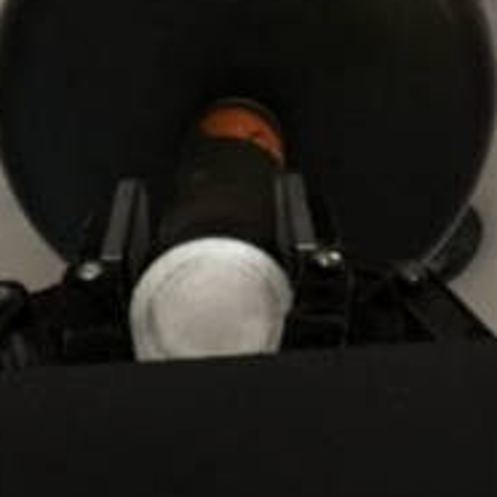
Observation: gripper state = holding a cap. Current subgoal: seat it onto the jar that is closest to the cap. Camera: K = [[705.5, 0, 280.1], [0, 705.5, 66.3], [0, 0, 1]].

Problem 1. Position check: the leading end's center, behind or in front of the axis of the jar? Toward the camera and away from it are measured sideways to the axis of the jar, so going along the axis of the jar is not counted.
in front
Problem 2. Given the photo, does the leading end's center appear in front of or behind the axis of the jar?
in front
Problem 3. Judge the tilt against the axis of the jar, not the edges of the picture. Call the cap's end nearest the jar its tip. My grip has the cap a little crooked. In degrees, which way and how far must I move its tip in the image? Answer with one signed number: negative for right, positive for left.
-4°
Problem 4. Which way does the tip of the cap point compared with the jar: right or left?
Left
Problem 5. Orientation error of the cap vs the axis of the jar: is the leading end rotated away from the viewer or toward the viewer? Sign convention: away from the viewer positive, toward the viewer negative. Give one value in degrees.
6
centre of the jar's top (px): (221, 256)
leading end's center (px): (213, 289)
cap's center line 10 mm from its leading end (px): (213, 310)
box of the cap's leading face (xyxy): [135, 216, 290, 358]
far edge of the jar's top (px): (214, 312)
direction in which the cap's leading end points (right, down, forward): [-0.09, -0.21, 0.97]
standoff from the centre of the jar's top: 31.5 mm
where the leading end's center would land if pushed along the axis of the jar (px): (221, 227)
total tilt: 7°
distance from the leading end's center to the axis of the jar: 10.3 mm
